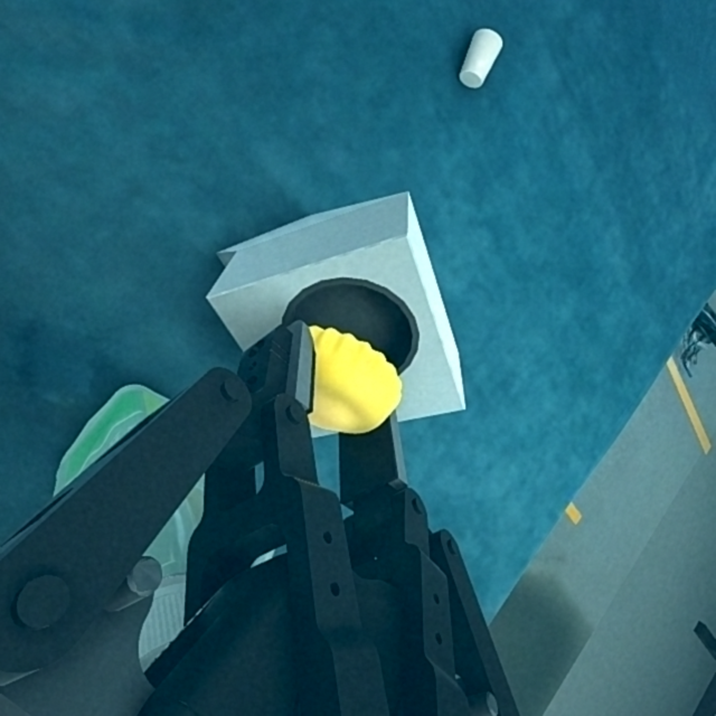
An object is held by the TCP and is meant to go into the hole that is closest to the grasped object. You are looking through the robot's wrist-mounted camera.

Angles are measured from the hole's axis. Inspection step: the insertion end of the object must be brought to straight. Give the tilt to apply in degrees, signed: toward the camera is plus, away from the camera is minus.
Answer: -20°
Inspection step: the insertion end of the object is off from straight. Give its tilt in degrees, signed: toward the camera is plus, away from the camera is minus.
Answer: 20°
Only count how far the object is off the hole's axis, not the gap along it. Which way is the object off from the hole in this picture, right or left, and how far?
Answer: Left, 1 mm
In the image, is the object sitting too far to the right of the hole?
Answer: No
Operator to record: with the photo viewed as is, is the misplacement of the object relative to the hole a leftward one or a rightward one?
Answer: Leftward
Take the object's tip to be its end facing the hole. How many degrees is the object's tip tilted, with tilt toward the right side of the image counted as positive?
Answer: 13°
